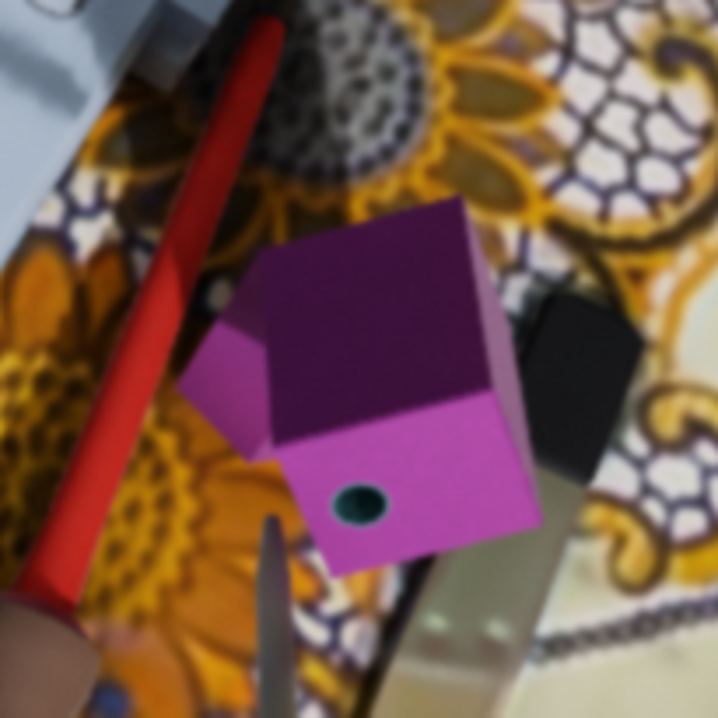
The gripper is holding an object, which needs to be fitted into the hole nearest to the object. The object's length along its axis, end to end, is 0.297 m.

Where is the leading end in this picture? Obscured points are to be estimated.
(272, 515)
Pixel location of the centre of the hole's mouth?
(360, 505)
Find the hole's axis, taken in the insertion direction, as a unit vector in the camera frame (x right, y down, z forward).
[-0.02, -0.57, 0.82]
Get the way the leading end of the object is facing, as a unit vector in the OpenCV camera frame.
[0.00, -0.42, 0.91]
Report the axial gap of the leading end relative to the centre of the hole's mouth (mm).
1 mm
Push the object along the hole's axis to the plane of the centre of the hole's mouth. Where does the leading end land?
(271, 509)
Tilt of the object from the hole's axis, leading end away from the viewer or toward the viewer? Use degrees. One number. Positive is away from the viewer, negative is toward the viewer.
+10
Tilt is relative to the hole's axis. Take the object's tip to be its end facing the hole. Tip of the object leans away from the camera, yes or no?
Yes
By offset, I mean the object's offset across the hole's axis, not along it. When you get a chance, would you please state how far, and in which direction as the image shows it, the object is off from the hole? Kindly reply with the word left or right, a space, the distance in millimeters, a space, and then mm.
left 10 mm
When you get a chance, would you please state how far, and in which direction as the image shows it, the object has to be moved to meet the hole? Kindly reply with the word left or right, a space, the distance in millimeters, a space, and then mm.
right 10 mm
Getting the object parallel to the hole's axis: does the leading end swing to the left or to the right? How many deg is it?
left, 1 degree
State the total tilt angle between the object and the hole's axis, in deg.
10 degrees
